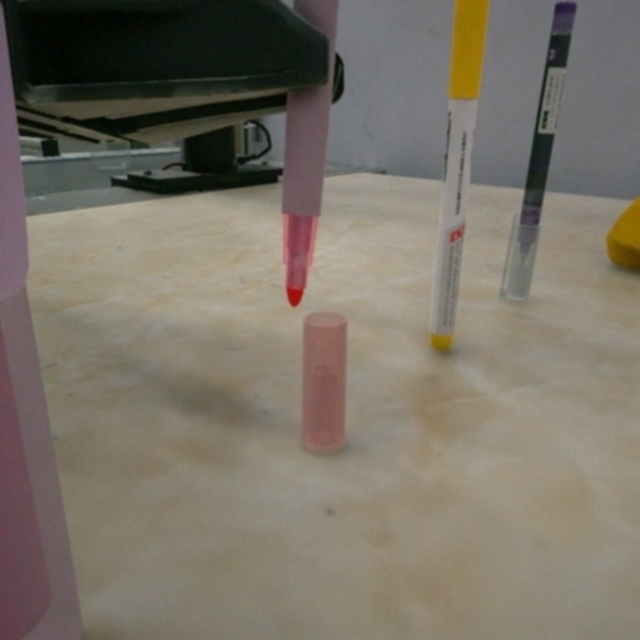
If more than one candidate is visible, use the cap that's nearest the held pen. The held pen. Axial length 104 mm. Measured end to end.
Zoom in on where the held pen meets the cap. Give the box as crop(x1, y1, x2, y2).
crop(210, 230, 370, 390)
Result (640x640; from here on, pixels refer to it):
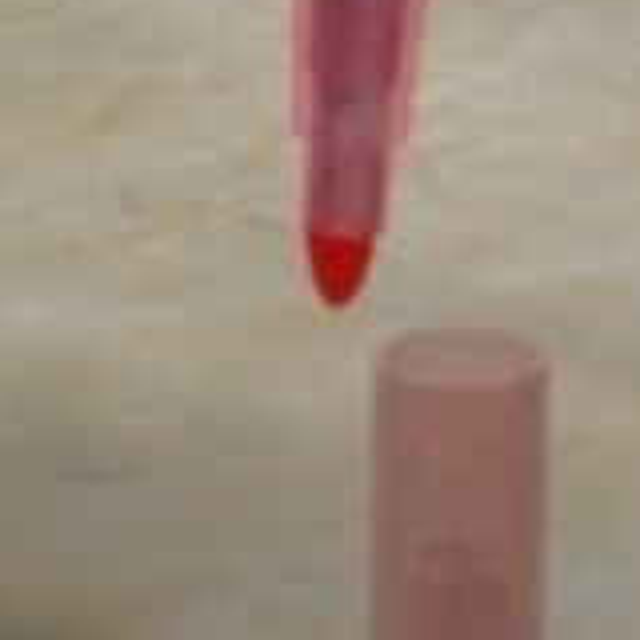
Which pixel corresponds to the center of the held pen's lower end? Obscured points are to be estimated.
[336, 309]
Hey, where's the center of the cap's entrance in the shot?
[461, 354]
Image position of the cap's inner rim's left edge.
[385, 353]
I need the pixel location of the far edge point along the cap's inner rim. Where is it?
[460, 328]
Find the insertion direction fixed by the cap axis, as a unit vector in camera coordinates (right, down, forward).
[-0.01, 0.94, 0.35]
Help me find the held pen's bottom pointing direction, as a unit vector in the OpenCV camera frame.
[-0.08, 0.99, 0.15]
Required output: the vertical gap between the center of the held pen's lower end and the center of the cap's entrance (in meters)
0.0019 m
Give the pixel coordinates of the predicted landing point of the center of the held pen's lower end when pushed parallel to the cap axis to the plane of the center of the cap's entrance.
[336, 333]
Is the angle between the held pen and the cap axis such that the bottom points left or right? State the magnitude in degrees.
Left, 4°
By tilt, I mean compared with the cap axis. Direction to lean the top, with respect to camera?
Toward the camera.
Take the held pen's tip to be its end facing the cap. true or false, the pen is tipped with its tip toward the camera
true
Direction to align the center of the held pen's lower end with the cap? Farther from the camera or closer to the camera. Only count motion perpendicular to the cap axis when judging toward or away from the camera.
Closer
